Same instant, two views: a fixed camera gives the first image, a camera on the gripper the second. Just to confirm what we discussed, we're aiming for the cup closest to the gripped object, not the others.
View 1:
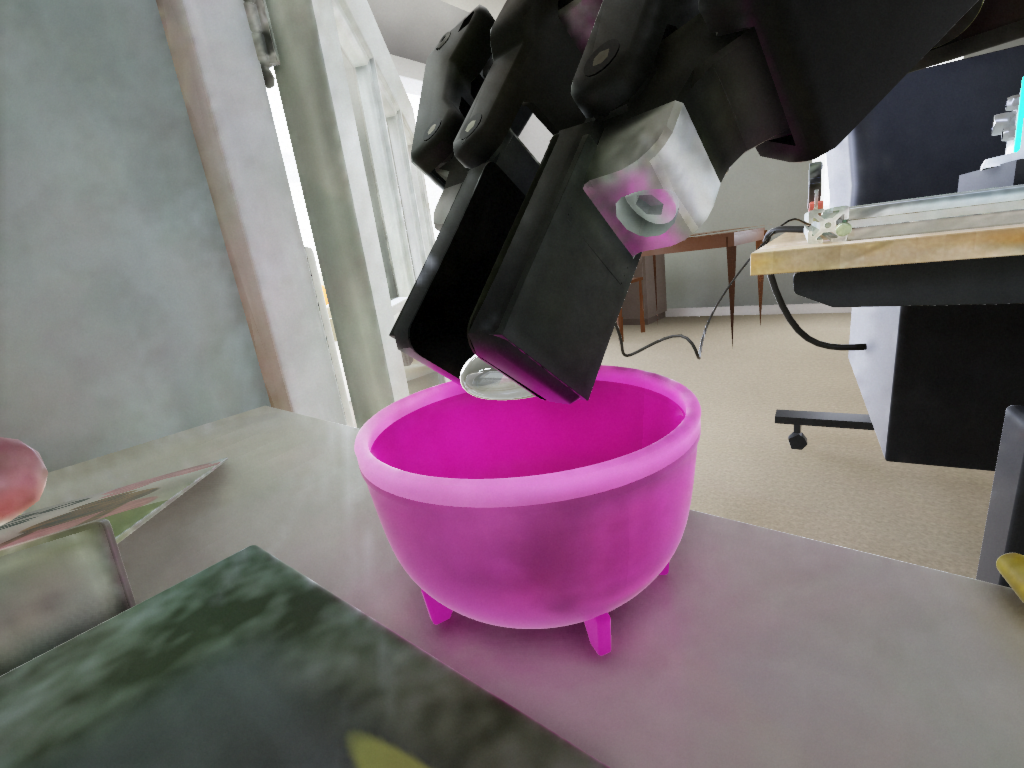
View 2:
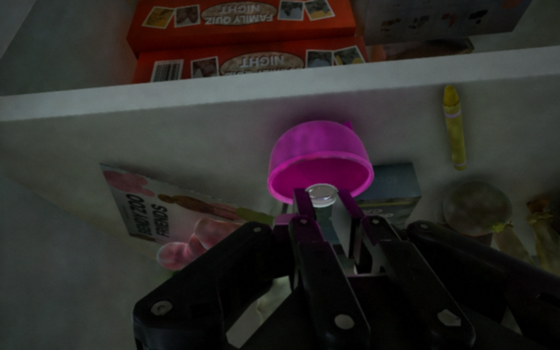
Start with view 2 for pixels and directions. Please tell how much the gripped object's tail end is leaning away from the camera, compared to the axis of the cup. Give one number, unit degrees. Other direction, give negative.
-3
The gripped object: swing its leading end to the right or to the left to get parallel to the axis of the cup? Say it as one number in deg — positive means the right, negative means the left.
0
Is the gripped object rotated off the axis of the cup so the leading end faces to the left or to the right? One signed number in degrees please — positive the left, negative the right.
0
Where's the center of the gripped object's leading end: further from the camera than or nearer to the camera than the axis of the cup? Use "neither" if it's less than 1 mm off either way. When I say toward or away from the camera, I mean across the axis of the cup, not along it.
neither
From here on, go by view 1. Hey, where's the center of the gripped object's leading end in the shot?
(517, 389)
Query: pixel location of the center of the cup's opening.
(523, 406)
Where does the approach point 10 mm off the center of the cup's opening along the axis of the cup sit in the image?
(516, 351)
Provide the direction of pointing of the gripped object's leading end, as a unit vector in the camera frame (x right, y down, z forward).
[0.11, 0.97, 0.22]
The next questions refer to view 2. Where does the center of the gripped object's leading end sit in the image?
(320, 190)
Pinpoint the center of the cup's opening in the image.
(320, 184)
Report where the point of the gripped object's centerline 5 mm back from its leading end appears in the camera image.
(320, 198)
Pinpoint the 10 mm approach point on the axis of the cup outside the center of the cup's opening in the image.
(322, 201)
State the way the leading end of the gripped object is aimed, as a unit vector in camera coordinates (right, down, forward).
[-0.03, -0.84, 0.54]
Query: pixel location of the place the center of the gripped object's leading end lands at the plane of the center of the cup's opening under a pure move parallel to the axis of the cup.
(319, 185)
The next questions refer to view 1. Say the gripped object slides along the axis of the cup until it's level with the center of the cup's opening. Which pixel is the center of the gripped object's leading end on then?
(519, 407)
